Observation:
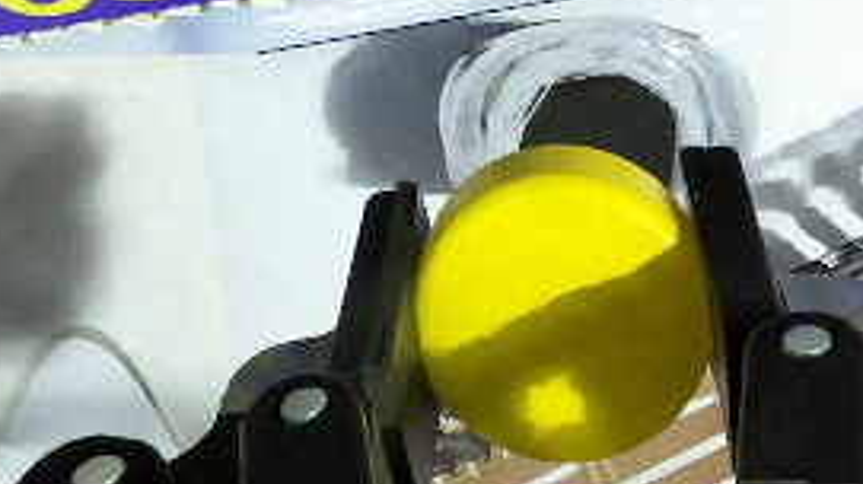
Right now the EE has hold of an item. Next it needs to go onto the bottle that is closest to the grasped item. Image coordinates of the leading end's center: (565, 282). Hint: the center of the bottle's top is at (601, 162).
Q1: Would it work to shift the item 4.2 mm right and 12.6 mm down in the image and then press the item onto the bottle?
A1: Not yet. That move goes the wrong way. Swing the item's back end 7 degrees up in the image, pivoting on its leading end. Move the item 4.2 mm right and 12.6 mm up in the image. Then push it straight on.

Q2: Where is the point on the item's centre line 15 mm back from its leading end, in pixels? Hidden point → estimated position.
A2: (561, 322)

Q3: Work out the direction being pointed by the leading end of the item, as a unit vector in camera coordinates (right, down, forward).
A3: [0.03, -0.23, 0.97]

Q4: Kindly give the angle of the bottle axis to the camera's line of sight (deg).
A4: 5 degrees

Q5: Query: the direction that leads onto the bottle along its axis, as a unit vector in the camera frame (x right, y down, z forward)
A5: [0.04, -0.11, 0.99]

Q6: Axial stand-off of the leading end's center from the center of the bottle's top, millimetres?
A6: Hard to tell when looking along the axis: about 20 to 40 mm. A look from the side would help.

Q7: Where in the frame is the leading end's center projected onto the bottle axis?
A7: (599, 182)

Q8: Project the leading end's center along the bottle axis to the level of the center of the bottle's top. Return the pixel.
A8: (572, 247)

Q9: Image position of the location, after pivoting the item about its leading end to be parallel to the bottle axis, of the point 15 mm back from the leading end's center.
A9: (559, 306)
